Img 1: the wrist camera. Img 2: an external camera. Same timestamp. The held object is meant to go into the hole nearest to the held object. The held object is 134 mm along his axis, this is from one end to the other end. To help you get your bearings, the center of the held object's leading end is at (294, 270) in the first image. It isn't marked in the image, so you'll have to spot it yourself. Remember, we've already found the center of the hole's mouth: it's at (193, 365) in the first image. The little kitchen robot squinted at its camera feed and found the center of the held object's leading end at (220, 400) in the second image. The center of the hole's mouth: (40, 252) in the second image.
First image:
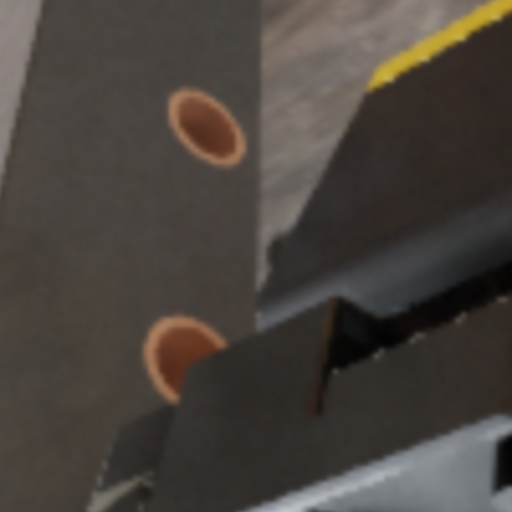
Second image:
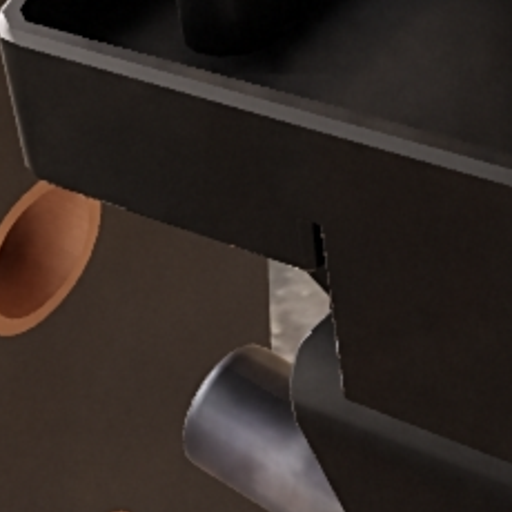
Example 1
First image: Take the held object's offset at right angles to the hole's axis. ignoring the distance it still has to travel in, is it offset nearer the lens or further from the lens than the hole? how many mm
further from the lens, 5.2 mm
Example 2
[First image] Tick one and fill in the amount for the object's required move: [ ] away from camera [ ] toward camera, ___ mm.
Toward camera, 5.2 mm
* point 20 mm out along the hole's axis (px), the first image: (272, 310)
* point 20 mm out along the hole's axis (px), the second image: (188, 335)
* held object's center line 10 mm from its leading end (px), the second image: (301, 447)
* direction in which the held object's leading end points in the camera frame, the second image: [-0.75, -0.42, 0.52]
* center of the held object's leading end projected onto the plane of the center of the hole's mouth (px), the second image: (40, 297)
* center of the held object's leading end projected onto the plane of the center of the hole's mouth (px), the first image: (199, 337)
